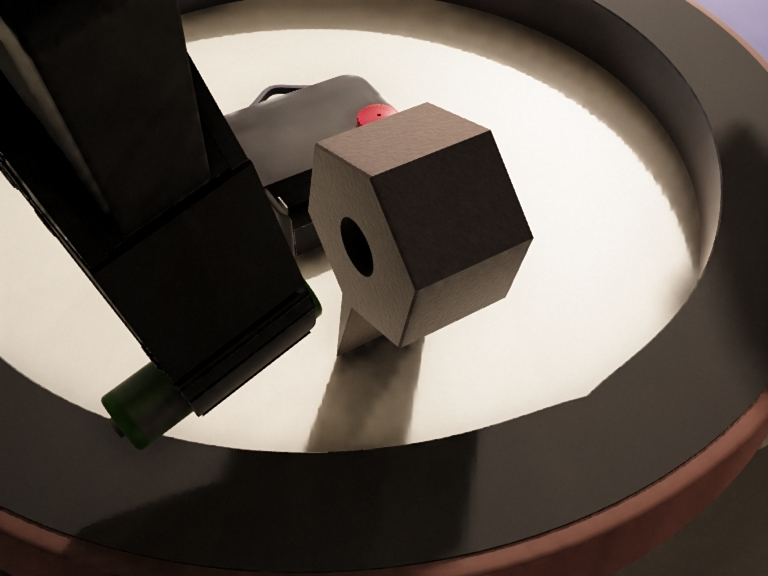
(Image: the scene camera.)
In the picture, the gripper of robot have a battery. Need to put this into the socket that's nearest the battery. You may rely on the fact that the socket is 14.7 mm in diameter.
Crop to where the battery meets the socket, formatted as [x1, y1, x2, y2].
[100, 130, 450, 480]
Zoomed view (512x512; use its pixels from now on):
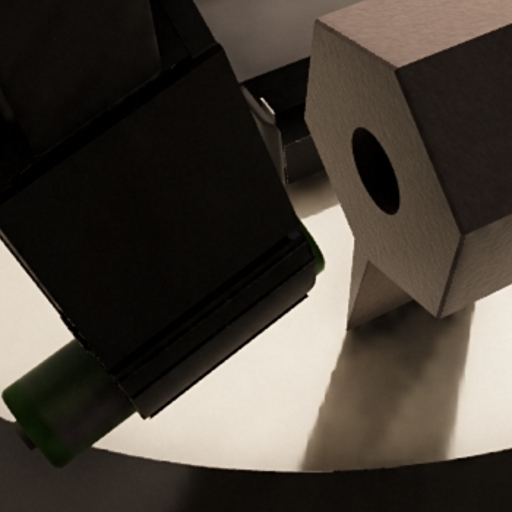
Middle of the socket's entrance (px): [375, 171]
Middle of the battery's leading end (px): [300, 230]
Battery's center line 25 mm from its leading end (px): [166, 330]
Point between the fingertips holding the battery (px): [179, 318]
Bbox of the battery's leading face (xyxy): [272, 192, 329, 267]
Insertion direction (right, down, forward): [0.85, -0.38, 0.37]
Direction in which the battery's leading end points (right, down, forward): [0.77, -0.59, 0.25]
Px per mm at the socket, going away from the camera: 2.3
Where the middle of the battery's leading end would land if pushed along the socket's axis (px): [387, 193]
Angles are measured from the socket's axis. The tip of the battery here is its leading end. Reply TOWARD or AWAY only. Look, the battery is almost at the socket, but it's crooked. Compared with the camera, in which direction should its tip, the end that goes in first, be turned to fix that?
AWAY
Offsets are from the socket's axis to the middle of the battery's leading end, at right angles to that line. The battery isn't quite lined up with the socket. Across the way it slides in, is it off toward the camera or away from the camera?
toward
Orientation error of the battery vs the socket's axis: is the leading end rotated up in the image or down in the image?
Up
